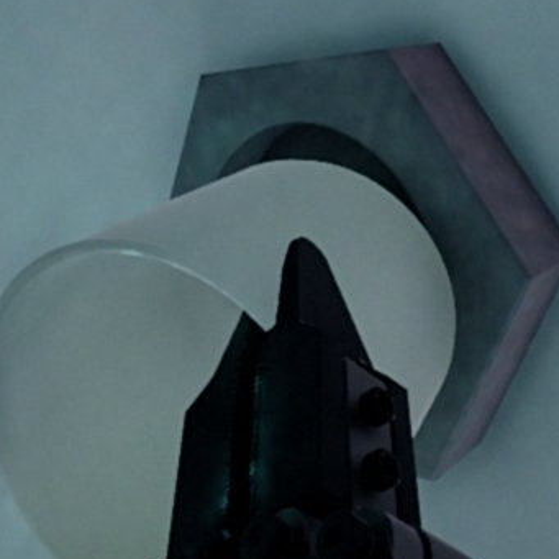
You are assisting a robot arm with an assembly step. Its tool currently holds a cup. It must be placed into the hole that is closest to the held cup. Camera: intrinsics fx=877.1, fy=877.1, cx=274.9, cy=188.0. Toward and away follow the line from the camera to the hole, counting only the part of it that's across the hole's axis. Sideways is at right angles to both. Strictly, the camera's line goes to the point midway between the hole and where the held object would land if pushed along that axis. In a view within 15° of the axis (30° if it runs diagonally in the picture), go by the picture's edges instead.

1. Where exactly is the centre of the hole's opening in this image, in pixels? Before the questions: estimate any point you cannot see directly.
(309, 266)
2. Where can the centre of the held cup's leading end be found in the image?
(314, 299)
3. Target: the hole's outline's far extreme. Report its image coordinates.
(219, 306)
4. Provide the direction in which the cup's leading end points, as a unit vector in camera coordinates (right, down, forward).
[0.44, -0.25, 0.86]
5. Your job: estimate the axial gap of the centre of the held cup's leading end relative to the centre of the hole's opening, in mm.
10 mm
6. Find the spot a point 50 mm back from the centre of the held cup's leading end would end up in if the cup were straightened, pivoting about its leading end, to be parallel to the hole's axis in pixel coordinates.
(172, 363)
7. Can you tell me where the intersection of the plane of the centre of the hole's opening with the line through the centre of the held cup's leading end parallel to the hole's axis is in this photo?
(336, 289)
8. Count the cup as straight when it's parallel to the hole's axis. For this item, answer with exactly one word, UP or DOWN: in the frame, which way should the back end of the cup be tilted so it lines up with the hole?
UP
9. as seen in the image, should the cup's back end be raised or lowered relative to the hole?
it should be raised.
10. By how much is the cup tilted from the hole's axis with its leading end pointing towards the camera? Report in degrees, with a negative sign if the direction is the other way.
-11
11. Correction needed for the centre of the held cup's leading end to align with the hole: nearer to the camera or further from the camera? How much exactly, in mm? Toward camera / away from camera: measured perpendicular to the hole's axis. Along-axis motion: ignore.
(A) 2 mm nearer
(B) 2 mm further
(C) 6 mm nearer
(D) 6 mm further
D
